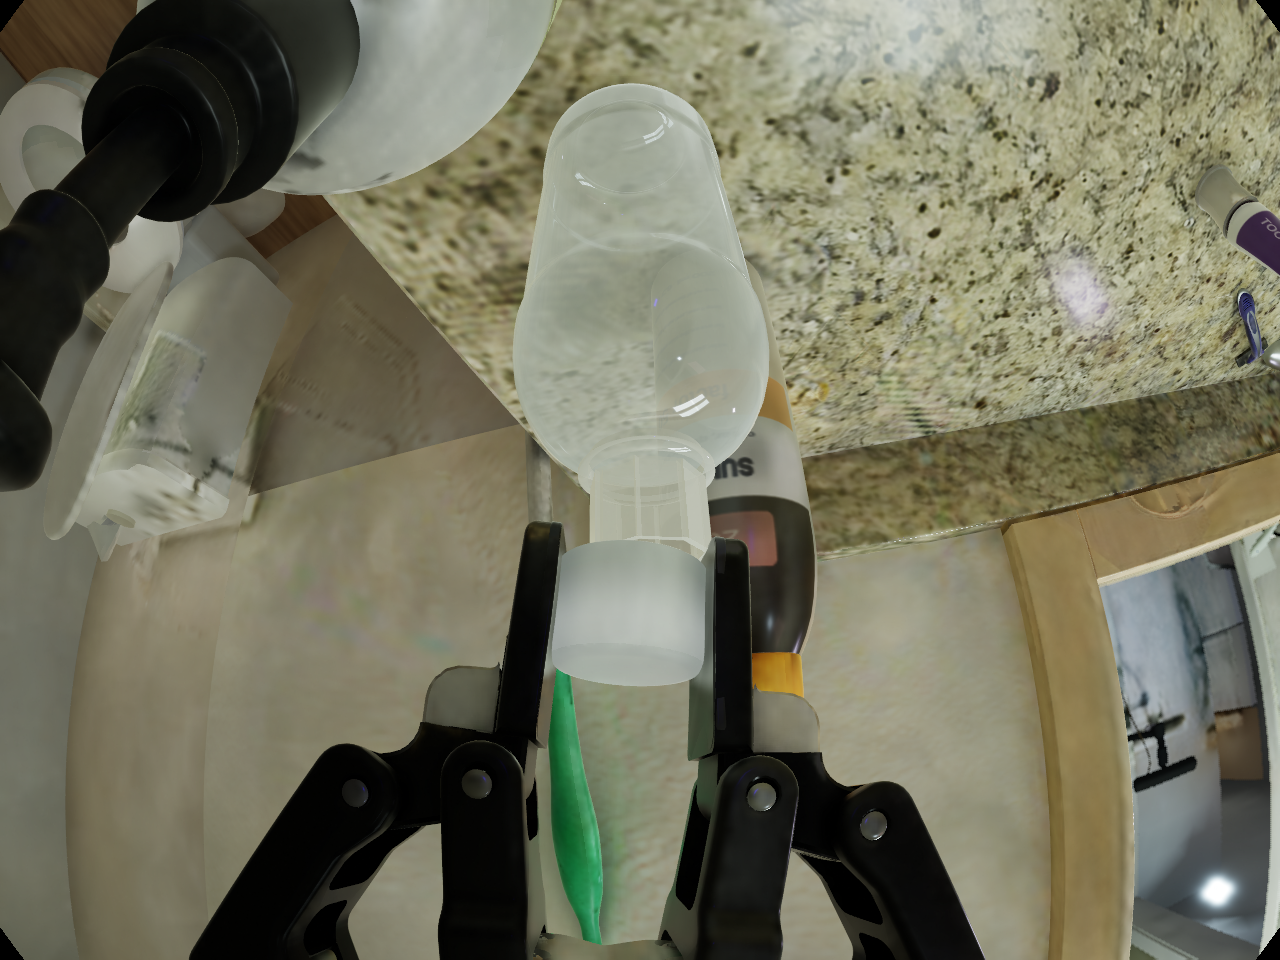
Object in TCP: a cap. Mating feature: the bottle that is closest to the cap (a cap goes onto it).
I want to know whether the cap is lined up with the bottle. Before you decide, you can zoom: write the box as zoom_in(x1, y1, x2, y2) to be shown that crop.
zoom_in(520, 490, 770, 740)
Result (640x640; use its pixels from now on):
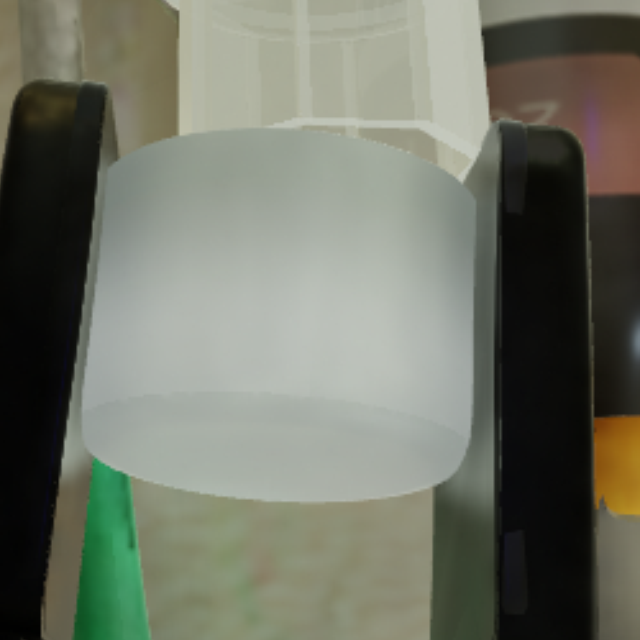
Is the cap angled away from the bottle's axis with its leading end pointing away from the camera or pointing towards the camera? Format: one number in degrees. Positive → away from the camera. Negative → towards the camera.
6
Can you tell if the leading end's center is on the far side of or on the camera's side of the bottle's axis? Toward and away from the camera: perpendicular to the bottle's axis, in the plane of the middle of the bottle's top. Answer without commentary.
Far side
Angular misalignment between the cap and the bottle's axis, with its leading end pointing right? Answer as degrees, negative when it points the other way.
5
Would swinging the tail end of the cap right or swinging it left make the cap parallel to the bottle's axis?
Right
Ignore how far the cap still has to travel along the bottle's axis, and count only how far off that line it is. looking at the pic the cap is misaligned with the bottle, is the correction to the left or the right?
to the right
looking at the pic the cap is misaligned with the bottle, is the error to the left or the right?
to the left
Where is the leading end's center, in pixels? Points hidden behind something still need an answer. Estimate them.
(286, 216)
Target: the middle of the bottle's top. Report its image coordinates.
(334, 174)
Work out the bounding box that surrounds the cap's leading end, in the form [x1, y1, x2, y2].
[93, 125, 481, 286]
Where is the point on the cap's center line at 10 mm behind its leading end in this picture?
(278, 342)
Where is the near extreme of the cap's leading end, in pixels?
(281, 125)
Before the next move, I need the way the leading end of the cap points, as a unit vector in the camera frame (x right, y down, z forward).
[0.05, -0.83, 0.56]
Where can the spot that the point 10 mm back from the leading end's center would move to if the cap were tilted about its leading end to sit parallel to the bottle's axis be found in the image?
(290, 346)
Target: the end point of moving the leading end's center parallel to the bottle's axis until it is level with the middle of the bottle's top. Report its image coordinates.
(285, 183)
